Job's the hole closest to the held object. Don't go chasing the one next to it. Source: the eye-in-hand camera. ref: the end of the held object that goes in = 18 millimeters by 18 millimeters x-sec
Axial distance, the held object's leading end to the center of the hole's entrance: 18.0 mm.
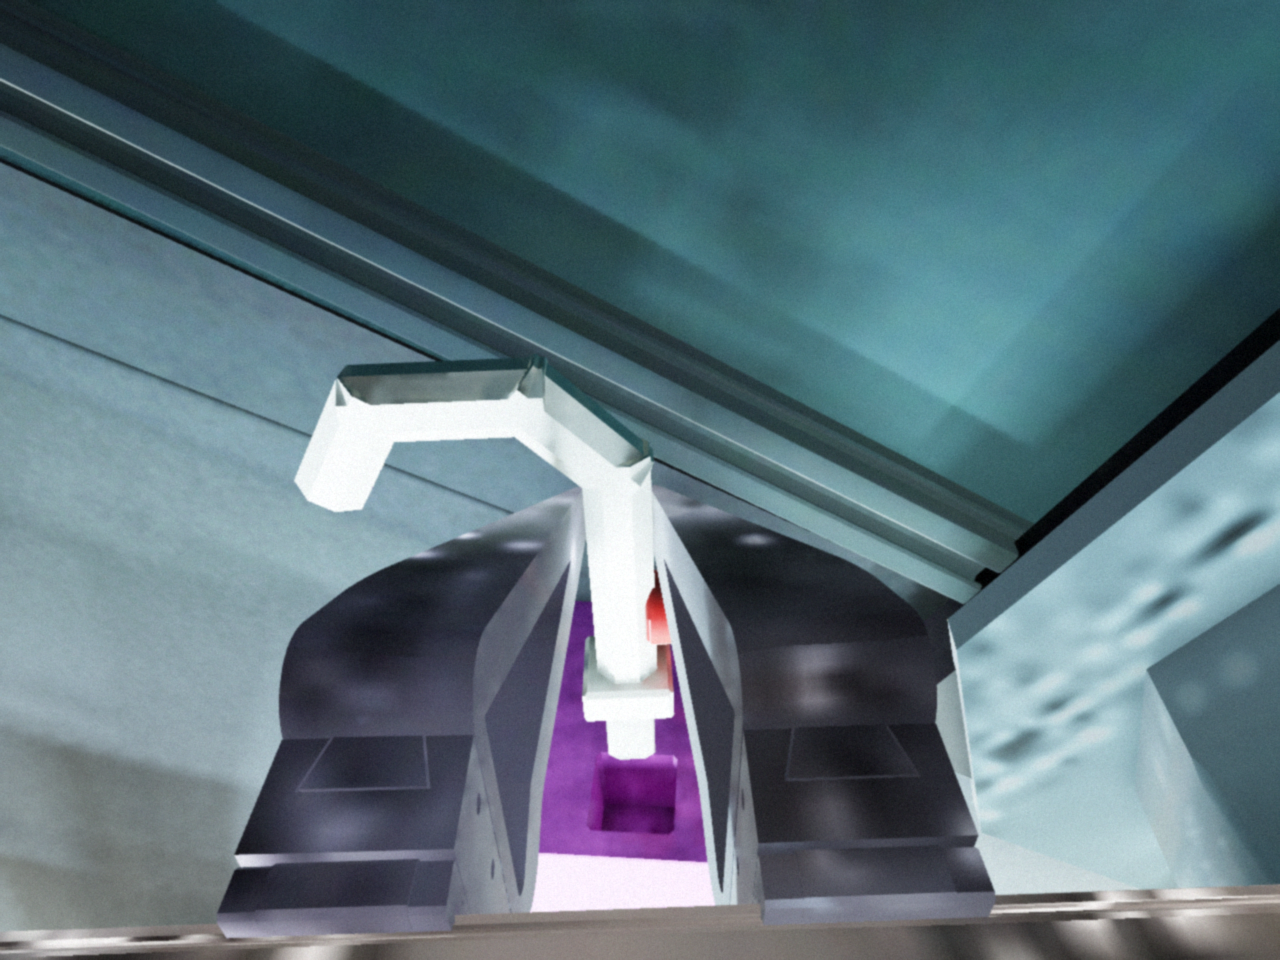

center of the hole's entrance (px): (633, 791)
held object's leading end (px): (632, 748)
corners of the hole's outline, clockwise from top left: (596, 751), (677, 755), (673, 834), (585, 829)
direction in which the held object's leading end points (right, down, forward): [0.03, 0.86, 0.51]
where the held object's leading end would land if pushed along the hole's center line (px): (636, 792)
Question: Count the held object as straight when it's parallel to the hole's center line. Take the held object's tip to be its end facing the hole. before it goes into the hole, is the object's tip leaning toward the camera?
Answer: yes
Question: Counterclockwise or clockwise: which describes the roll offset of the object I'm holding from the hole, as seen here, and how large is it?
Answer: Counterclockwise, 6°.
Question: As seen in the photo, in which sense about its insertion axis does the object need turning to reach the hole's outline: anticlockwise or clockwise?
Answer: clockwise
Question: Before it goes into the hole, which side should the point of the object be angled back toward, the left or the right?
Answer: It should be angled back toward the right.
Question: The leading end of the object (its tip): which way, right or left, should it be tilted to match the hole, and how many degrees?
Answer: Right, 2°
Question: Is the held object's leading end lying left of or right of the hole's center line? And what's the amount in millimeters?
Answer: 0.8 mm right
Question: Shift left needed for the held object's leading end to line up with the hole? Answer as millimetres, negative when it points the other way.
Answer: 0.8
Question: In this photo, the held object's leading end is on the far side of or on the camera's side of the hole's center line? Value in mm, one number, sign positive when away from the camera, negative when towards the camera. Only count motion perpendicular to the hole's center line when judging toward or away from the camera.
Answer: -0.4
